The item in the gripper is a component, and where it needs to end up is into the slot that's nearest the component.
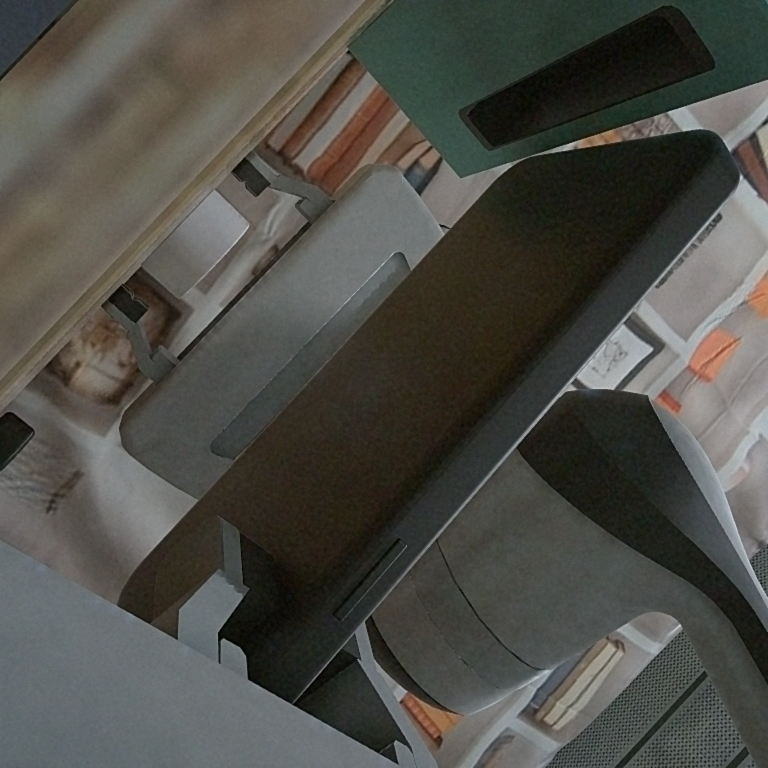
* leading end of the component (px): (617, 158)
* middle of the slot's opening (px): (558, 94)
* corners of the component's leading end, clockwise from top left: (525, 154), (718, 121), (743, 164), (547, 183)
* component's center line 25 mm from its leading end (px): (552, 229)
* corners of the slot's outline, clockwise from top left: (462, 110), (661, 10), (701, 70), (493, 147)
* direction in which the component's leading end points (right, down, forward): [0.67, -0.73, 0.13]
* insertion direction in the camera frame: [0.64, -0.75, 0.16]
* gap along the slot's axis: 4.6 mm
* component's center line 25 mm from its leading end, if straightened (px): (556, 230)
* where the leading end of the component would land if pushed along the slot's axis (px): (628, 145)
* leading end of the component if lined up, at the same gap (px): (547, 107)
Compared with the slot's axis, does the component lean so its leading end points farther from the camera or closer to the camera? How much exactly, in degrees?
2 deg closer
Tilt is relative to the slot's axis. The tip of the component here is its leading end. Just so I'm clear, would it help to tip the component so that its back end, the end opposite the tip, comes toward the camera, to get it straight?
Yes
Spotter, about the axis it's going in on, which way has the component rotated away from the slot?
Clockwise
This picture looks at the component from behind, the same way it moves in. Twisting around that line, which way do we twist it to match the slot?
Counterclockwise.
